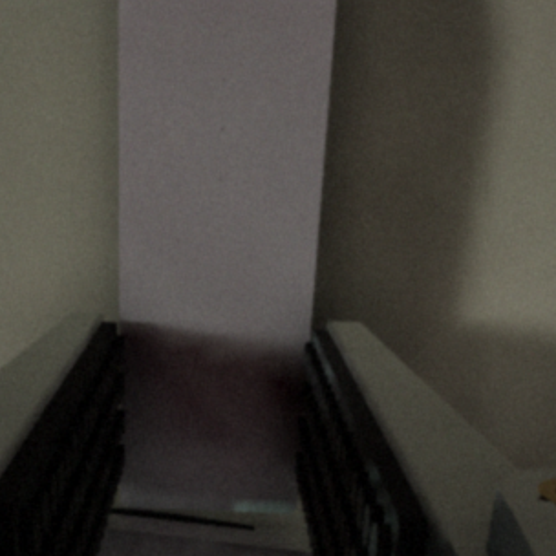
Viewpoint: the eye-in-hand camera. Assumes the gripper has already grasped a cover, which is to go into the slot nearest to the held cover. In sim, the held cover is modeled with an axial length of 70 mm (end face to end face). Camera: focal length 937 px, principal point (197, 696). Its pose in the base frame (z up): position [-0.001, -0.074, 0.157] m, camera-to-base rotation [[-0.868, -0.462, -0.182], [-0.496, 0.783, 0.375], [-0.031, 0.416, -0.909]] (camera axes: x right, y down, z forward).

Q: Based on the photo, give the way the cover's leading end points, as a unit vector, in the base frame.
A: [-0.47, 0.88, 0.01]

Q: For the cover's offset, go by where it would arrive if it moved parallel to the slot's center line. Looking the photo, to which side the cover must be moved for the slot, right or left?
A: Left

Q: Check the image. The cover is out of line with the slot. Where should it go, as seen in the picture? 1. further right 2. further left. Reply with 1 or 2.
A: 2

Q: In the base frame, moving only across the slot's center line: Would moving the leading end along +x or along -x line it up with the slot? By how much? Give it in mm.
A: 5.8 mm +x

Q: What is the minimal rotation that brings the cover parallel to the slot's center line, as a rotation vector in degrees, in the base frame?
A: [0, 0, -5]

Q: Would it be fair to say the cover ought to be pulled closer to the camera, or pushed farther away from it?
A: pulled

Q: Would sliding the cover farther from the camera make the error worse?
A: Yes

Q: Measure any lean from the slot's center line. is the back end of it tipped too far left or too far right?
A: left

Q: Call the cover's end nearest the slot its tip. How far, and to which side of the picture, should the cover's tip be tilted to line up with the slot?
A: 5° to the left
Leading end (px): (208, 508)
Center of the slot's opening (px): (163, 515)
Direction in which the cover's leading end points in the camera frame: [-0.03, 0.91, 0.41]
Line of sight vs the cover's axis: 77°
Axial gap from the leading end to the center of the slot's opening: 1.0 mm
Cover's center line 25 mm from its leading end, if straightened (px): (230, 324)
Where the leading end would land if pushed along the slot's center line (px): (207, 515)
